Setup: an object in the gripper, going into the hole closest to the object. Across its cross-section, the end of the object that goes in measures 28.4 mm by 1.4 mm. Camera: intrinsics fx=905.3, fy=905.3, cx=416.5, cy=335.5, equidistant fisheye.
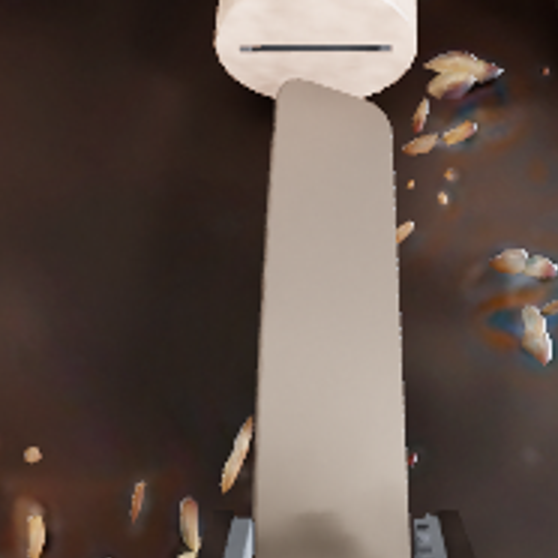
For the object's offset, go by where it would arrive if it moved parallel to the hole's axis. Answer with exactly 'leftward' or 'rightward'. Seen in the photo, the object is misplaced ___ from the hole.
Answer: rightward
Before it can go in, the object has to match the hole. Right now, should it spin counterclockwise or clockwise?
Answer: counterclockwise
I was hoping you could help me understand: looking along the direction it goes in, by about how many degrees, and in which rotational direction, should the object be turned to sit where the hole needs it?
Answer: 27° counterclockwise
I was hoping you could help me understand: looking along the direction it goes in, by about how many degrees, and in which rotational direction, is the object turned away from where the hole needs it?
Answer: 27° clockwise
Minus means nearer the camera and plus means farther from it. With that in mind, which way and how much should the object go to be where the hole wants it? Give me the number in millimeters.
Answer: -2.6 mm
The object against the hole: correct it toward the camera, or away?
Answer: toward the camera
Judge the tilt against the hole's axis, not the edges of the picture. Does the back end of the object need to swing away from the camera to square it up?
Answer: Yes
